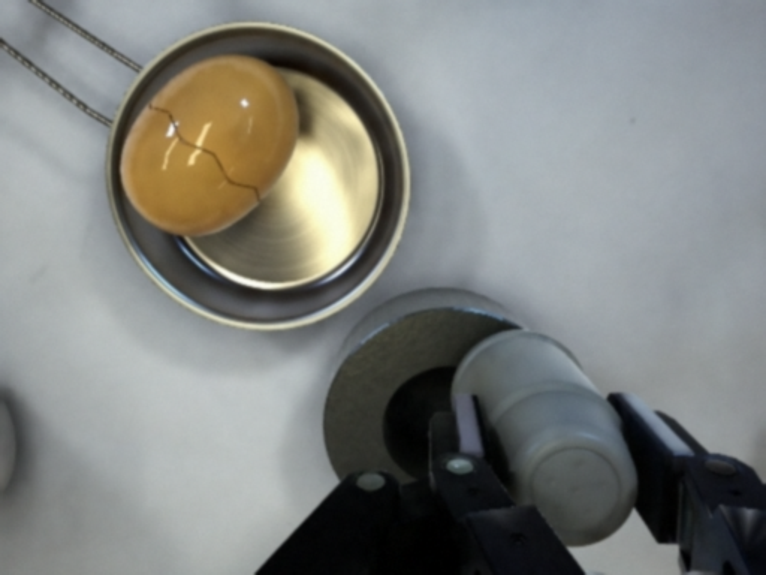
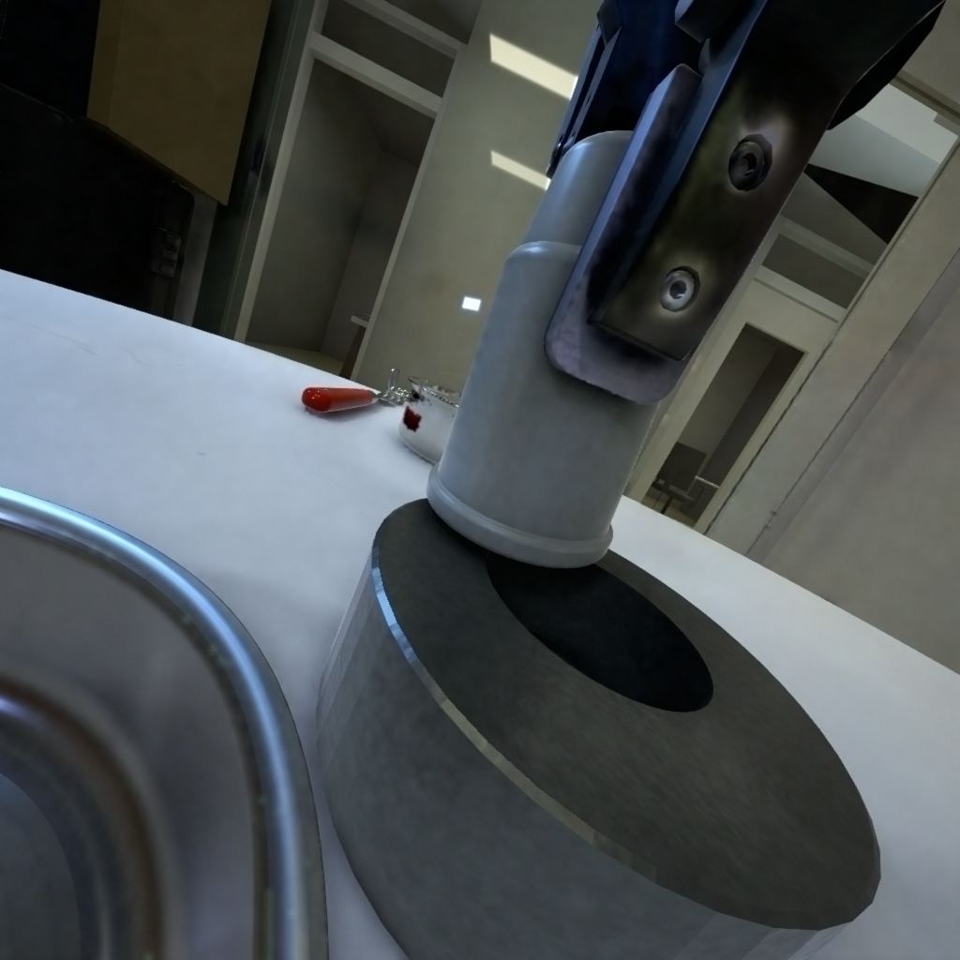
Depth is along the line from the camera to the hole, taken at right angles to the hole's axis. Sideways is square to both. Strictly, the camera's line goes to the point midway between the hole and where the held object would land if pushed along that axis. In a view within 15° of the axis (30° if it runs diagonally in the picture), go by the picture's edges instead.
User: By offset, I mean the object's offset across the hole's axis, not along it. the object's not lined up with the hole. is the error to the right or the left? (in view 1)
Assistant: to the right

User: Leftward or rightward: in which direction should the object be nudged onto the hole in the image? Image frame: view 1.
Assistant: Leftward

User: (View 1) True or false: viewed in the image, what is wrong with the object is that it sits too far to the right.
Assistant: True

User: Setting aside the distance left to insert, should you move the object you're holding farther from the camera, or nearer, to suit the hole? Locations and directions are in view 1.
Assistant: Farther

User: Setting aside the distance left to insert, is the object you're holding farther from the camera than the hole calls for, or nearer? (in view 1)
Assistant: Nearer

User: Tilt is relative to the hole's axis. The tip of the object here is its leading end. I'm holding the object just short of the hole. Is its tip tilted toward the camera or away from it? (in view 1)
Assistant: Away from the camera.
